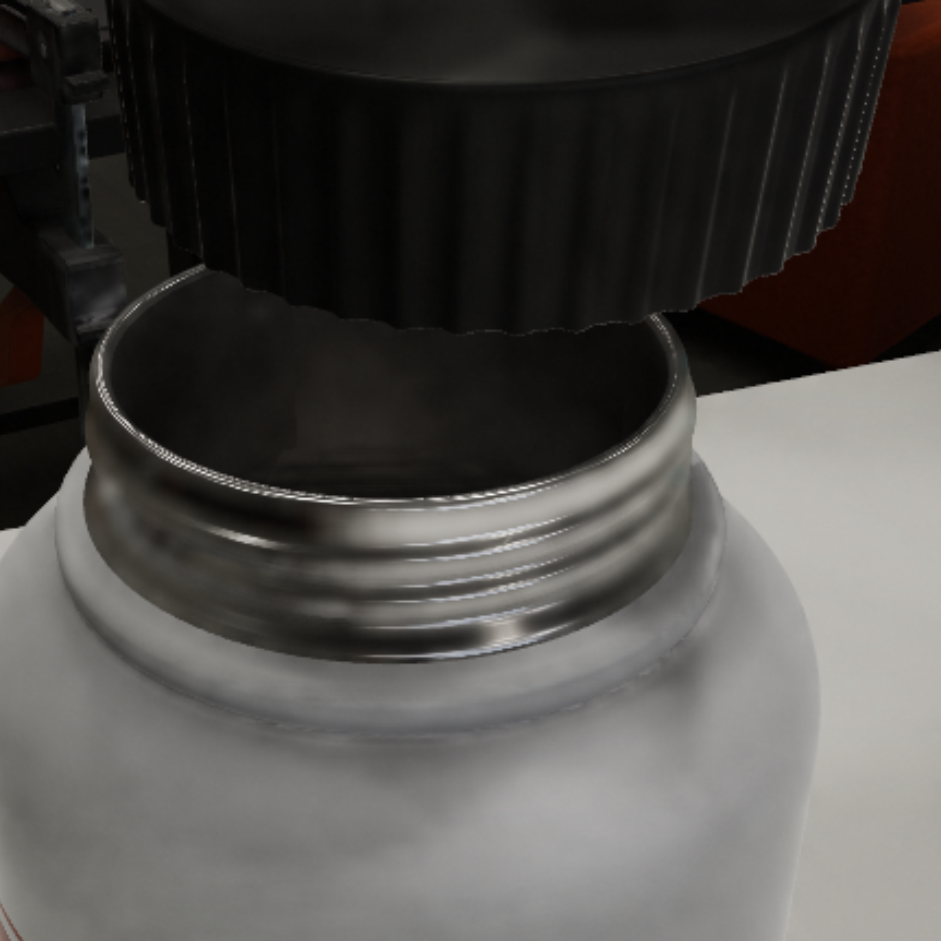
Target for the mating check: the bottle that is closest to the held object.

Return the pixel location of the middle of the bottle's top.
[384, 348]
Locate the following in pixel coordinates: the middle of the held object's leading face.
[484, 138]
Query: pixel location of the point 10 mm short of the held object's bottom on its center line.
[488, 39]
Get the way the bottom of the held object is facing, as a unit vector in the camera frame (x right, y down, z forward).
[0.06, 0.77, 0.64]
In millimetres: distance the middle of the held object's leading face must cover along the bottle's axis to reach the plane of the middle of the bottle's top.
17.8 mm
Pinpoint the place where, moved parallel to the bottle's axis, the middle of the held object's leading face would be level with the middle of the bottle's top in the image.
[477, 308]
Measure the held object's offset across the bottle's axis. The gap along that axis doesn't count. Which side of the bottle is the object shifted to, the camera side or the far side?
The far side, 8.9 mm.
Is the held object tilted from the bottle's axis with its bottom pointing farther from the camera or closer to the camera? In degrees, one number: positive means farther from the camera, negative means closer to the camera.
7
